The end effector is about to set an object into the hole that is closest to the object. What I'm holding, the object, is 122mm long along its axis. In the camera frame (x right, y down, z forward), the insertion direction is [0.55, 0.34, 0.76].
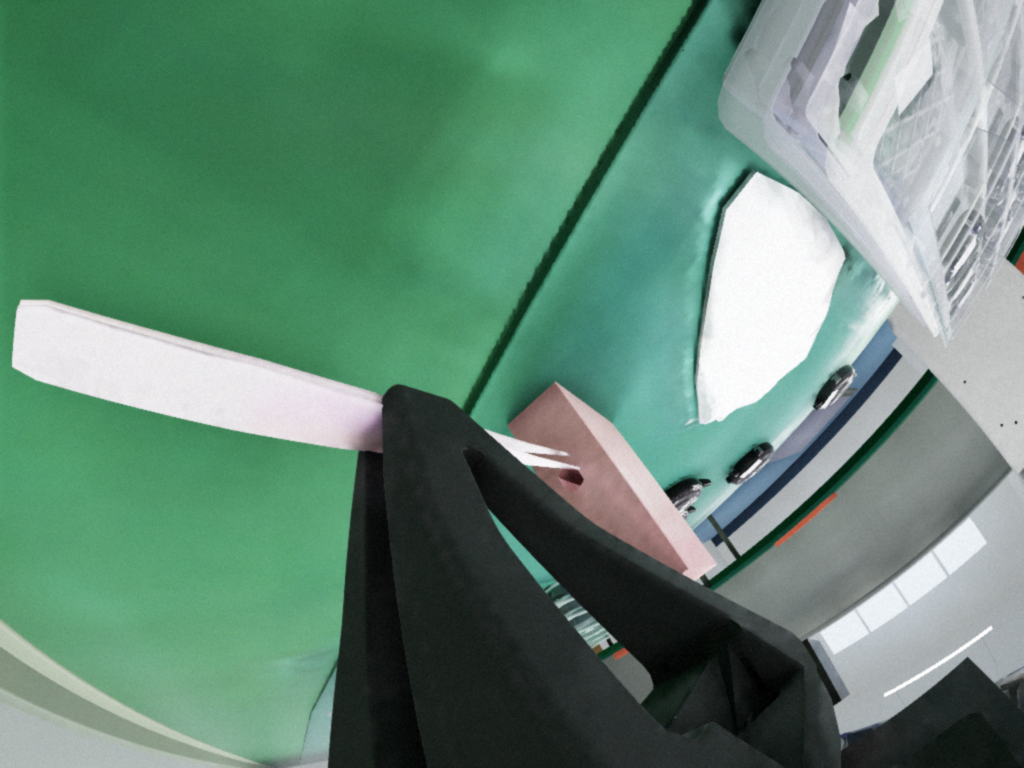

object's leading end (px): [573, 461]
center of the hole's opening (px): [570, 478]
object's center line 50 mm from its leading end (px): [445, 439]
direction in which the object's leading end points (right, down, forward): [0.59, 0.22, 0.78]
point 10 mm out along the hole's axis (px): [553, 472]
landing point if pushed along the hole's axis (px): [575, 462]
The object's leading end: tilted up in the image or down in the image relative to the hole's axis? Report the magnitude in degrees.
up, 7.4°
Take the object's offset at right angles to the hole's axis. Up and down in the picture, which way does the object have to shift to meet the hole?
Down
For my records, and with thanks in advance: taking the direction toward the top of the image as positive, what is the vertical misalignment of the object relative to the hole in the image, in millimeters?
+4.6 mm
